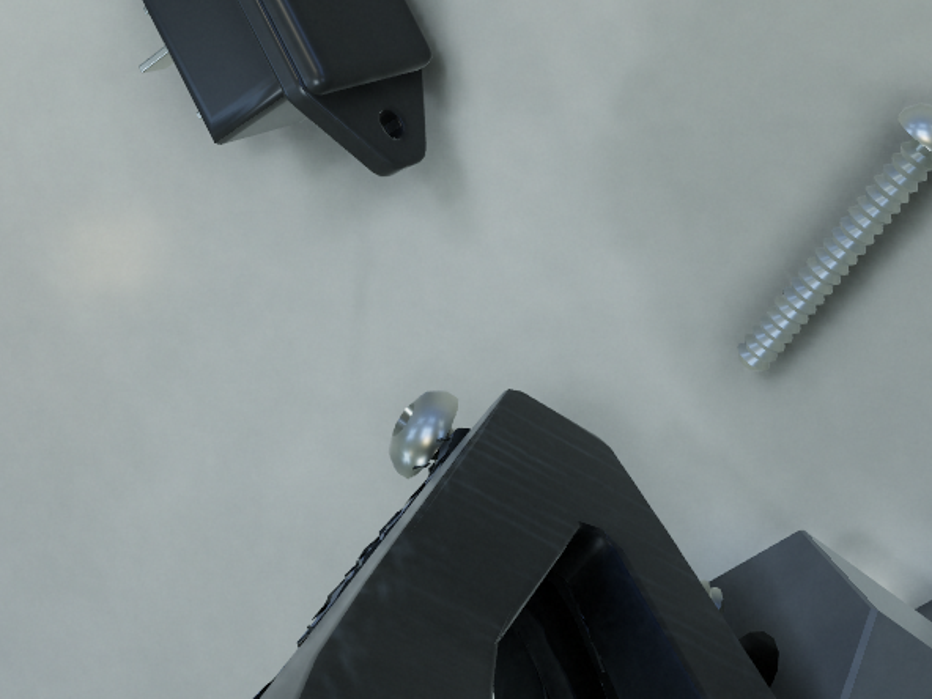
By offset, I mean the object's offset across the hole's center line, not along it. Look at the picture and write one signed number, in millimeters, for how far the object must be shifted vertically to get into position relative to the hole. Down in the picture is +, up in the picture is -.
+2.7 mm
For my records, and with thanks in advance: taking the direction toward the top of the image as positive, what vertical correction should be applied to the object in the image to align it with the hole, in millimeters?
-2.7 mm
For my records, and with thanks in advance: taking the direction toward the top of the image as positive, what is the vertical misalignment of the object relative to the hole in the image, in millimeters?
+2.7 mm
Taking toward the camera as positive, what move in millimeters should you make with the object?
3.5 mm
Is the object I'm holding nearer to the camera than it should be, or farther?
It's farther than it should be.
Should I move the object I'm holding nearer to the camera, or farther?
I should move it nearer.
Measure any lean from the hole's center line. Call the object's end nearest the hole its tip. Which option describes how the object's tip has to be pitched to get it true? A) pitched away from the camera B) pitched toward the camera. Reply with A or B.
A
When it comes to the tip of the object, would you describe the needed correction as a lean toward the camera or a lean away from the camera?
Away
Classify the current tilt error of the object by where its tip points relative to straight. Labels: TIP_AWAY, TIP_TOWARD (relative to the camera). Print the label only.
TIP_TOWARD
